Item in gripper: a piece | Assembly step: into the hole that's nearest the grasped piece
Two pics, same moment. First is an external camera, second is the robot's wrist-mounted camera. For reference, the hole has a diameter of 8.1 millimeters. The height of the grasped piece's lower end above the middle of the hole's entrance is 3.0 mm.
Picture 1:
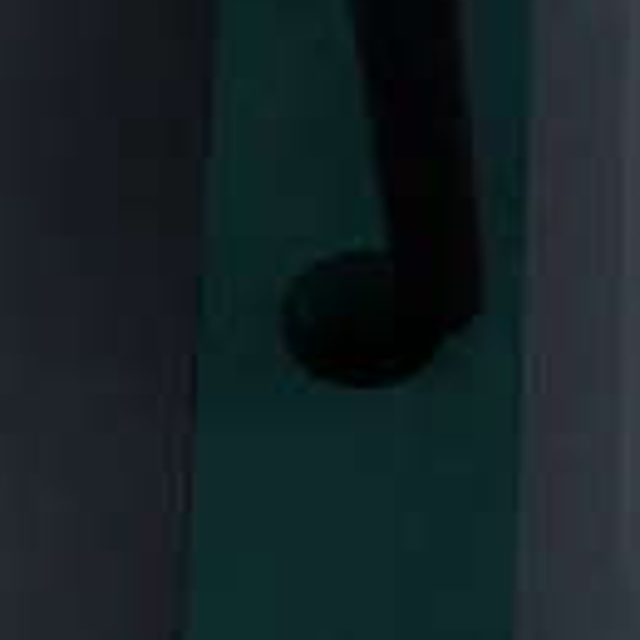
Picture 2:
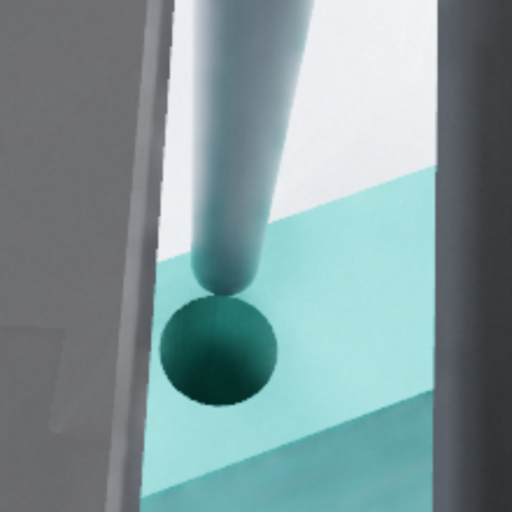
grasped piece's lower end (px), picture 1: [445, 317]
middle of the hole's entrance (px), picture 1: [362, 318]
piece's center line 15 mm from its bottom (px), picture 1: [419, 121]
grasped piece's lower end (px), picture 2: [224, 272]
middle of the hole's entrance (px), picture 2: [218, 350]
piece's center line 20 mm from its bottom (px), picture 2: [234, 173]
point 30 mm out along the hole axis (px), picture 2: [240, 156]
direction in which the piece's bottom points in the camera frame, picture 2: [-0.06, 0.41, 0.91]
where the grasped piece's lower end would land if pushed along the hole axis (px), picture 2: [222, 290]
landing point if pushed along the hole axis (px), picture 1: [444, 353]
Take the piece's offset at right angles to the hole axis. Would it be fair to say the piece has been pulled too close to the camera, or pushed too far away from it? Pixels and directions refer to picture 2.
pushed
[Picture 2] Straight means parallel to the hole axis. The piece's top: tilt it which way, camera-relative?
Away from the camera.
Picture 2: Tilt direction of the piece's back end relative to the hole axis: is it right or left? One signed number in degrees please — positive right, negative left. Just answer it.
0
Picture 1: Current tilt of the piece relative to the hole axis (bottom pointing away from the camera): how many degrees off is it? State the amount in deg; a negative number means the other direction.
-3
